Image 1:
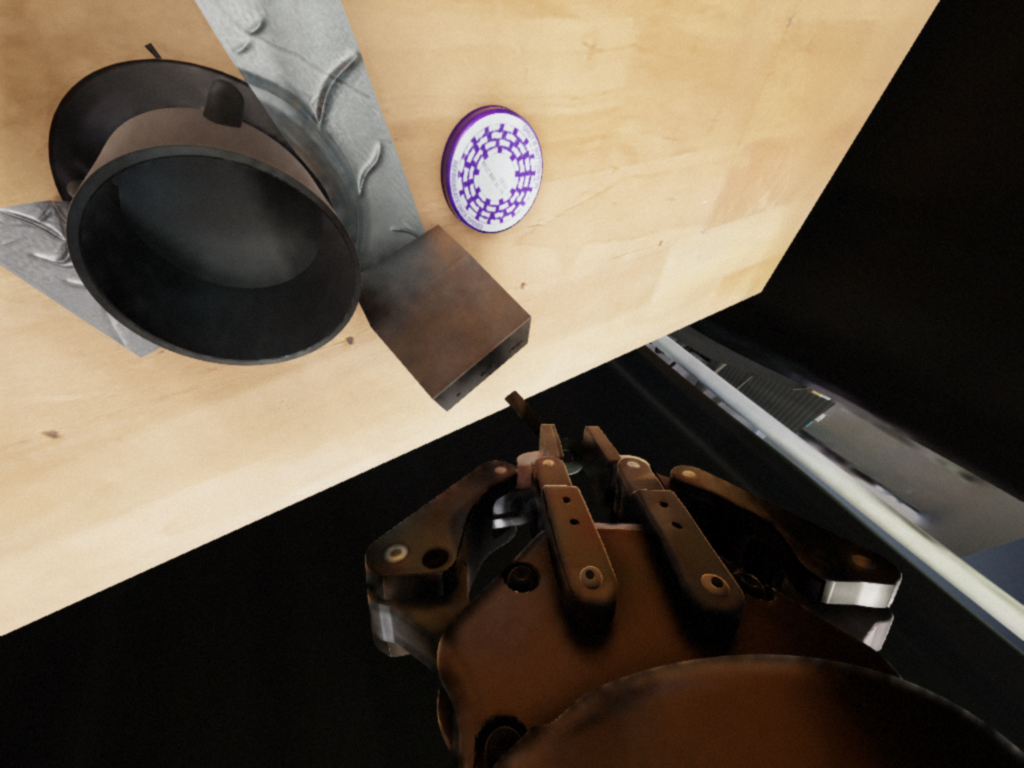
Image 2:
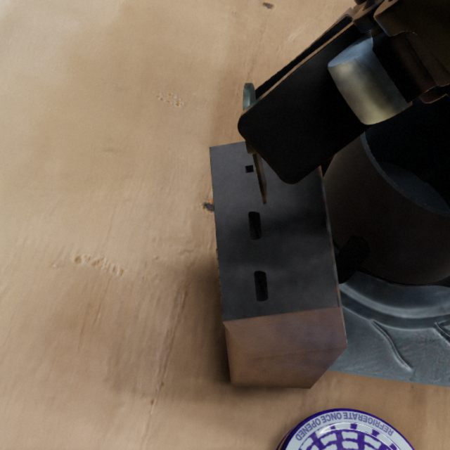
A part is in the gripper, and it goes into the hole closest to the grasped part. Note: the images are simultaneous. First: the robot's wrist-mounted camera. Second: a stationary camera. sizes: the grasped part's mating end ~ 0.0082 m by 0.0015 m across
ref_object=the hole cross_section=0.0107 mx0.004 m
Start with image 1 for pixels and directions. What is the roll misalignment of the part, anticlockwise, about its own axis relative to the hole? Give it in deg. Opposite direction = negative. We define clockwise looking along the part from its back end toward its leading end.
-6
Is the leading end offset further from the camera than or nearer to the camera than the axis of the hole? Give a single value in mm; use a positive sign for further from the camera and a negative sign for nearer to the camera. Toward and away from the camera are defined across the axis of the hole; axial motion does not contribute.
-7
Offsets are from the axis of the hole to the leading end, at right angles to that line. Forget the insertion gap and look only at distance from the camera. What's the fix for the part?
Move it away from the camera.
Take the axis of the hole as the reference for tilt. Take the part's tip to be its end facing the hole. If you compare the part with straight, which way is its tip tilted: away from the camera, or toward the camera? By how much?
Away from the camera, 4 degrees
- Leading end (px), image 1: (509, 394)
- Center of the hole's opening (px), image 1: (487, 369)
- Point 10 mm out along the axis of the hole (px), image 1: (499, 382)
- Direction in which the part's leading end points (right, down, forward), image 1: [-0.66, -0.71, 0.24]
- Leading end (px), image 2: (265, 194)
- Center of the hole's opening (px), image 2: (255, 225)
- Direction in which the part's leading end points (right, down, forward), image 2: [0.13, 0.40, 0.91]
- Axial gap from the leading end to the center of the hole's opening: 20 mm
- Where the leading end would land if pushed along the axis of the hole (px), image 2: (273, 219)
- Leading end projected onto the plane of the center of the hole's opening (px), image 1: (485, 367)
